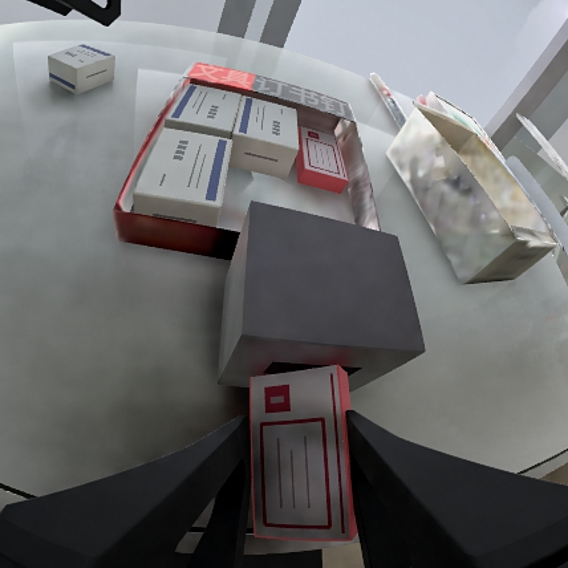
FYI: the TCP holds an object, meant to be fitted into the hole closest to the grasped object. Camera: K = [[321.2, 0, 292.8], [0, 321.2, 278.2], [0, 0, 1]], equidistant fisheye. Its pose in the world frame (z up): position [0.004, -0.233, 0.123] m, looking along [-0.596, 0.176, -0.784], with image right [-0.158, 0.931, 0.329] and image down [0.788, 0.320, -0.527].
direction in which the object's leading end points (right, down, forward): [-0.05, -0.86, 0.51]

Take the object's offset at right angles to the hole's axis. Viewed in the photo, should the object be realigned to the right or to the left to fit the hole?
Right
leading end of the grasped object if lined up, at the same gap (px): [313, 375]

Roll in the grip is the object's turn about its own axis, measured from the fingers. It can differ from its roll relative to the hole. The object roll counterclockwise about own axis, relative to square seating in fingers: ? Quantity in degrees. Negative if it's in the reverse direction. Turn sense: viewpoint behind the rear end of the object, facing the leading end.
19

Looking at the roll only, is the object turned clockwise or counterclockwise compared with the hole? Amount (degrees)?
41 deg counterclockwise

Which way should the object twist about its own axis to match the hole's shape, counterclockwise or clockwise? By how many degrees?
41 deg clockwise

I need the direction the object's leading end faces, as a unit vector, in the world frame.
[-0.97, -0.23, 0.03]
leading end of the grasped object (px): [298, 375]
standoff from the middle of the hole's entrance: 1.5 mm
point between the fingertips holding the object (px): [297, 430]
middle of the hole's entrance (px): [312, 371]

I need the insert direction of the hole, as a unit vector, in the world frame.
[-0.98, -0.20, 0.00]
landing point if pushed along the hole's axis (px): [298, 370]

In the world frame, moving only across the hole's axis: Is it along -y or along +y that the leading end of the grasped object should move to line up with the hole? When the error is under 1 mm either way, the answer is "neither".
+y

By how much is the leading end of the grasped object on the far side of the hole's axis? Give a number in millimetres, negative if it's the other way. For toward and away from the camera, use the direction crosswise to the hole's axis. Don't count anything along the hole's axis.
-1.0

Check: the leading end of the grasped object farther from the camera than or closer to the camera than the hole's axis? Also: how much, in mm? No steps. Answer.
1.0 mm closer

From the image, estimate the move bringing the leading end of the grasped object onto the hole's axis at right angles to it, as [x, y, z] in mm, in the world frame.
[-0.9, 4.7, 0.8]

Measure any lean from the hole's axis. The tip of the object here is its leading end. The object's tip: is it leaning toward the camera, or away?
toward

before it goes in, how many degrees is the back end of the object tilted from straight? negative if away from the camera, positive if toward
-2°
